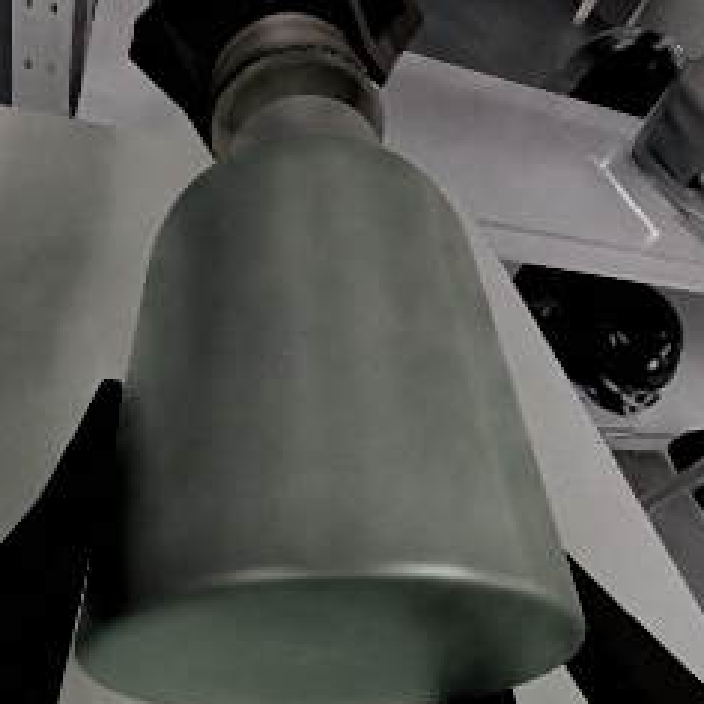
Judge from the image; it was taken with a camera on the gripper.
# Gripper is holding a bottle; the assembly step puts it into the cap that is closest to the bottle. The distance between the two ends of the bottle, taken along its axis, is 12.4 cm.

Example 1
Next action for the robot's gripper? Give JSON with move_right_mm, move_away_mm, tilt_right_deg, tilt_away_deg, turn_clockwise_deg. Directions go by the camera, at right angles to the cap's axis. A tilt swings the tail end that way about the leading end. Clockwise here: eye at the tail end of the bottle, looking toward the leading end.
{"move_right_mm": 0.0, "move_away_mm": 0.2, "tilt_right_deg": 6, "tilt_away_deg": -2, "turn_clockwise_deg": 0}
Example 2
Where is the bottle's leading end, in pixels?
[305, 165]
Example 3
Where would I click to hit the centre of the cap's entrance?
[298, 136]
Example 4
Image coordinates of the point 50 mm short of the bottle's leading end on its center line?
[311, 296]
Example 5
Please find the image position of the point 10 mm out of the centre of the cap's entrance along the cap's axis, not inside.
[302, 154]
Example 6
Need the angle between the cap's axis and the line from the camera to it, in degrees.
30.0°
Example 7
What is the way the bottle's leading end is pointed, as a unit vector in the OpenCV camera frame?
[-0.03, -0.74, 0.68]
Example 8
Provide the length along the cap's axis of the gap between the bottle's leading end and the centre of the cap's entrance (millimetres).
16.3 mm
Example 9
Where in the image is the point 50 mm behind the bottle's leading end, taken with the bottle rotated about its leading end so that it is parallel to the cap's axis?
[333, 287]
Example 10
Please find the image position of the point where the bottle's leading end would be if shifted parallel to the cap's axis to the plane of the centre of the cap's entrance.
[298, 135]
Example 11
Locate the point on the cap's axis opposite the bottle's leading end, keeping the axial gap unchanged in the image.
[305, 166]
